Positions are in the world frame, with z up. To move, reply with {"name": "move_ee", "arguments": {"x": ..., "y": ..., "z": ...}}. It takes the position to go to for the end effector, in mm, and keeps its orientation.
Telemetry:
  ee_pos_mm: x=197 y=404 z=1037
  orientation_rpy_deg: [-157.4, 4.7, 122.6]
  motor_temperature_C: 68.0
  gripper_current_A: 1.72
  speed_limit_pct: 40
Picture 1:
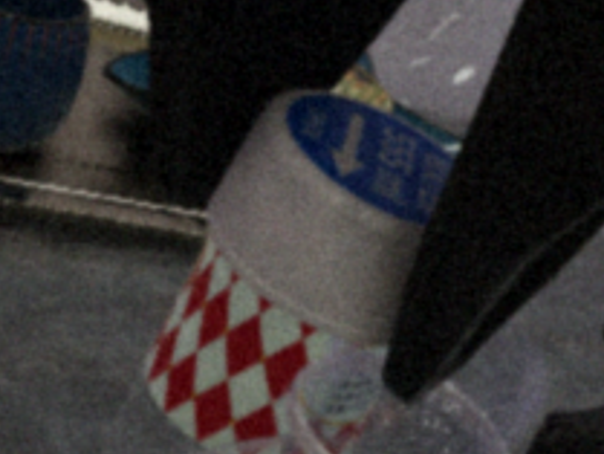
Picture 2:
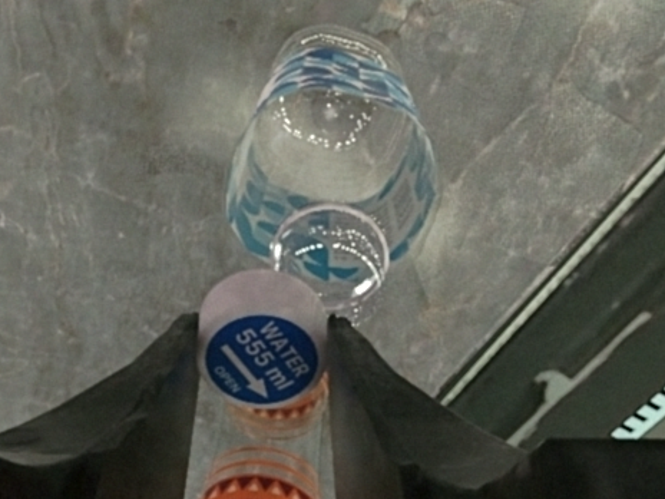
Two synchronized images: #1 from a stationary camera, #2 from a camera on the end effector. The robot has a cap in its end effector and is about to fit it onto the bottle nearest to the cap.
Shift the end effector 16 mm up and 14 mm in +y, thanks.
{"name": "move_ee", "arguments": {"x": 197, "y": 418, "z": 1053}}

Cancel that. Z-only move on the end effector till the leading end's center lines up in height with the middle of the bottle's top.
{"name": "move_ee", "arguments": {"x": 197, "y": 404, "z": 1035}}
